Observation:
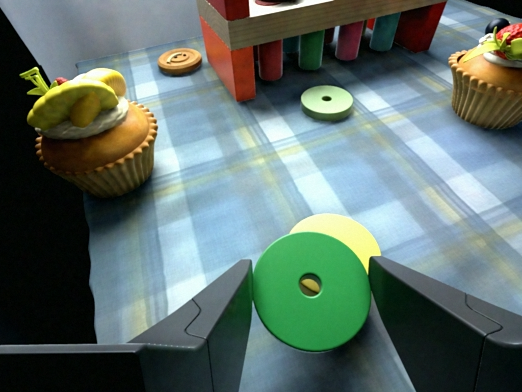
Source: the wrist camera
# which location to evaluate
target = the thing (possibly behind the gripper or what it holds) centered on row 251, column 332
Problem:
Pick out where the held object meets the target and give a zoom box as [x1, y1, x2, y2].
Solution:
[160, 122, 430, 392]
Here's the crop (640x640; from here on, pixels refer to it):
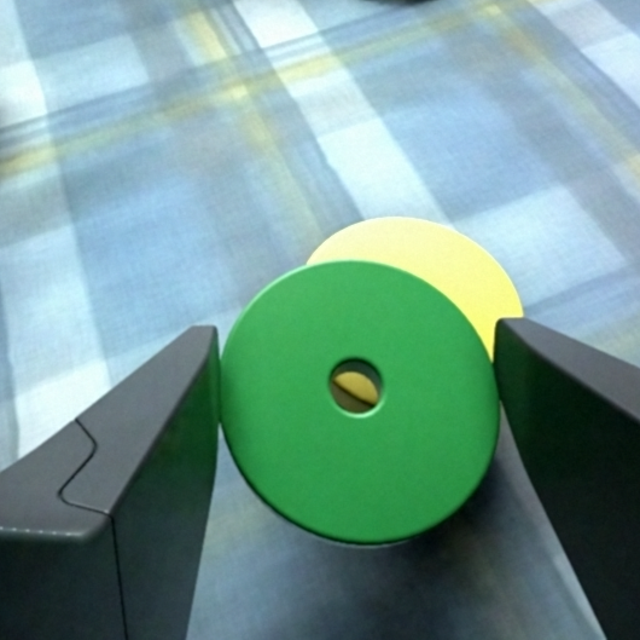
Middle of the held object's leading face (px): (352,398)
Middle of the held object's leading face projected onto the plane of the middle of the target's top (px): (348,419)
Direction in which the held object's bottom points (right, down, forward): [0.06, 0.51, 0.86]
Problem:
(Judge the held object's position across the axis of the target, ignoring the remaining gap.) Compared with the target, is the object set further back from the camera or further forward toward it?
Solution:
Further forward
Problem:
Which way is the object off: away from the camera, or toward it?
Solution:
toward
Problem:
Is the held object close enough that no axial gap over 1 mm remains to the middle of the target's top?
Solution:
No
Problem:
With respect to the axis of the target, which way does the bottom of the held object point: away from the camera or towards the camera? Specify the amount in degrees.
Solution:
Away, 9.6°
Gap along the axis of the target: 8.8 mm
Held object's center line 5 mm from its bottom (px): (354,390)
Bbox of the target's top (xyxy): [295, 216, 526, 416]
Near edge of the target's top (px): (385,411)
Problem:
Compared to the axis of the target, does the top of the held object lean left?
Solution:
No
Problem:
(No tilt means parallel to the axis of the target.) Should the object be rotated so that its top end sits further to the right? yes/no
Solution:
no
